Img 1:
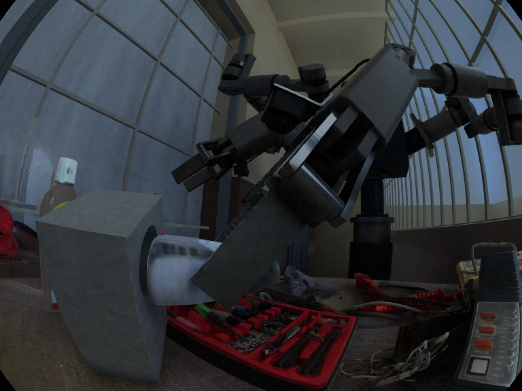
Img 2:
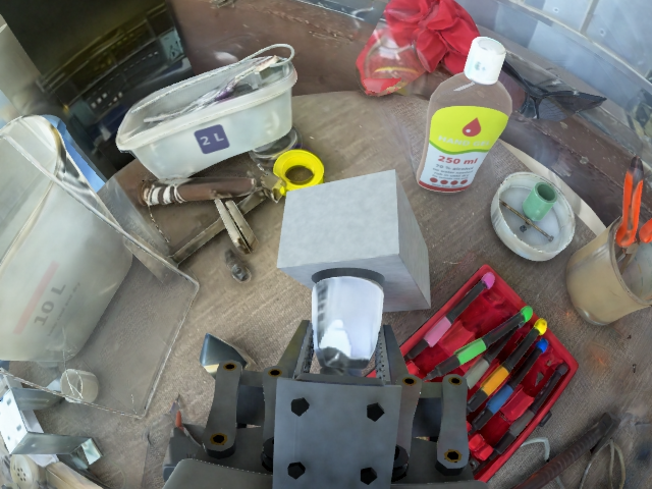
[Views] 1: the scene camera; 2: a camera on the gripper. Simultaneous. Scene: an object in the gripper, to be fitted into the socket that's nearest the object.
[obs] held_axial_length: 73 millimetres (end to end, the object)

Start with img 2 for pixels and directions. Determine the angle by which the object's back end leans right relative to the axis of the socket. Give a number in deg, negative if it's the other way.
0
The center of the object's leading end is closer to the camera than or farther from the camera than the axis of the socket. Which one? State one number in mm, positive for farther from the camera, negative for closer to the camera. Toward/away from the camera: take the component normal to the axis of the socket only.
4
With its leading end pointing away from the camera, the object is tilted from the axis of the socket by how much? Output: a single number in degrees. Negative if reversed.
1
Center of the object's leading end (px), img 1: (154, 268)
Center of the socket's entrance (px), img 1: (149, 260)
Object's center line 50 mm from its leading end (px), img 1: (240, 273)
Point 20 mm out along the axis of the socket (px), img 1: (183, 264)
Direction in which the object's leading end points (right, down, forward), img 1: [-0.96, -0.08, -0.25]
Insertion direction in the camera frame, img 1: [-0.96, -0.10, -0.25]
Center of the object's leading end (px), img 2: (347, 286)
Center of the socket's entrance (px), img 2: (347, 279)
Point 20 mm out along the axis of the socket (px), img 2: (346, 312)
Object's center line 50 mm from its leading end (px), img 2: (344, 368)
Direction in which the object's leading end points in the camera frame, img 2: [0.06, -0.90, 0.43]
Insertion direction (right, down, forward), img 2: [0.06, -0.91, 0.42]
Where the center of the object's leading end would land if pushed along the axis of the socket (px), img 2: (348, 282)
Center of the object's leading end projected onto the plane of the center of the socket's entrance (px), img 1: (149, 268)
